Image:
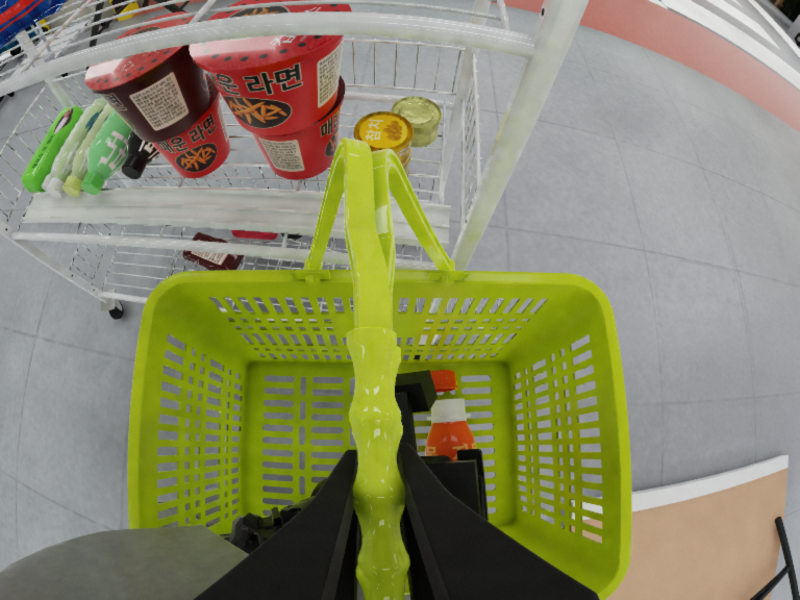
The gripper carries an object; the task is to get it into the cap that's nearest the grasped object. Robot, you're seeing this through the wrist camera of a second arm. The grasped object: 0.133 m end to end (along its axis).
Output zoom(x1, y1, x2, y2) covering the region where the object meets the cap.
zoom(390, 360, 500, 470)
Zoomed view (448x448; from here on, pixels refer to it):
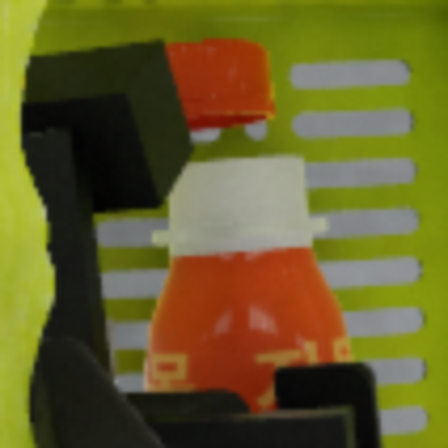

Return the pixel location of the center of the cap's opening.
[197, 123]

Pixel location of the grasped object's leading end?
[234, 163]

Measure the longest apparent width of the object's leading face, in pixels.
137 px

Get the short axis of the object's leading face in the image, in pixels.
9 px

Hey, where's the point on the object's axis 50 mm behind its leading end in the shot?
[248, 365]

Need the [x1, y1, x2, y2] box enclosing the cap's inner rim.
[126, 113, 268, 133]

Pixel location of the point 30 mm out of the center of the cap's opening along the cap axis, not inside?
[207, 243]

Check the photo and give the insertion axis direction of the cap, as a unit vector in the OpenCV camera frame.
[-0.07, -0.94, 0.34]

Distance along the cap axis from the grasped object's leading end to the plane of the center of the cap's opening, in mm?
10.9 mm

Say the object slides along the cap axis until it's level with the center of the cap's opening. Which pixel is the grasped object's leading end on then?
[230, 120]

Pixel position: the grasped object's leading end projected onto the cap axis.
[201, 167]

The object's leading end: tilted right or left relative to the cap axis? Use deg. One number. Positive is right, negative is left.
+0.9

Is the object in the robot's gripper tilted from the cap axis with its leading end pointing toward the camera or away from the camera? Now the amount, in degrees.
toward, 0.4 degrees
